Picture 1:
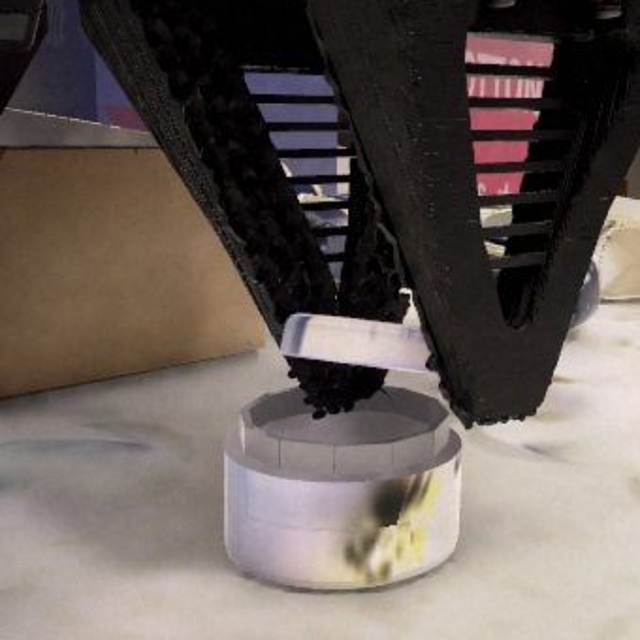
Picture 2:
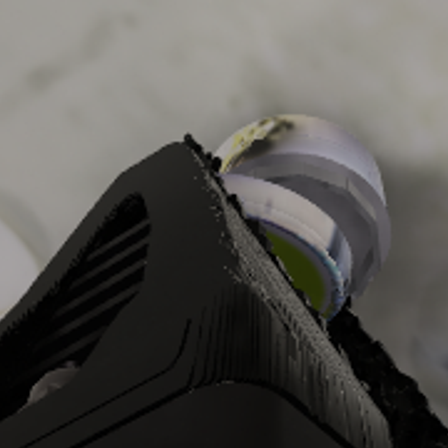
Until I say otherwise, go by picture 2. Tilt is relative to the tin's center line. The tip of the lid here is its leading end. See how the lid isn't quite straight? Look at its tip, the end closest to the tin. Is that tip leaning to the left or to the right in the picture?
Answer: Right
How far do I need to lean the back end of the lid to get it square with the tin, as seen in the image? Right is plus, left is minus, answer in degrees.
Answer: 6°
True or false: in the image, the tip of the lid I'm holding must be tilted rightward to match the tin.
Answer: False
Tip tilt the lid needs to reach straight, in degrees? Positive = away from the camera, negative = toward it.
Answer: +16°
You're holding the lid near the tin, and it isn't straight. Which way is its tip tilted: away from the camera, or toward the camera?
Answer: toward
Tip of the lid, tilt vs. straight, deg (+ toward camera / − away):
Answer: 16°
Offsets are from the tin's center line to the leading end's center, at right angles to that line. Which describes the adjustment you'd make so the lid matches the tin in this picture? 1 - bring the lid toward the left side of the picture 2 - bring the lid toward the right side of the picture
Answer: 2
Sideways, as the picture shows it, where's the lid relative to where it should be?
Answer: Too far left
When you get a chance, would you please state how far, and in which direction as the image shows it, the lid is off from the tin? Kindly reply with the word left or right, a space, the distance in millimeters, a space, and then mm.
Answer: left 10.6 mm
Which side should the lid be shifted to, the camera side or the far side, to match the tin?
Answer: The far side, 5.9 mm.
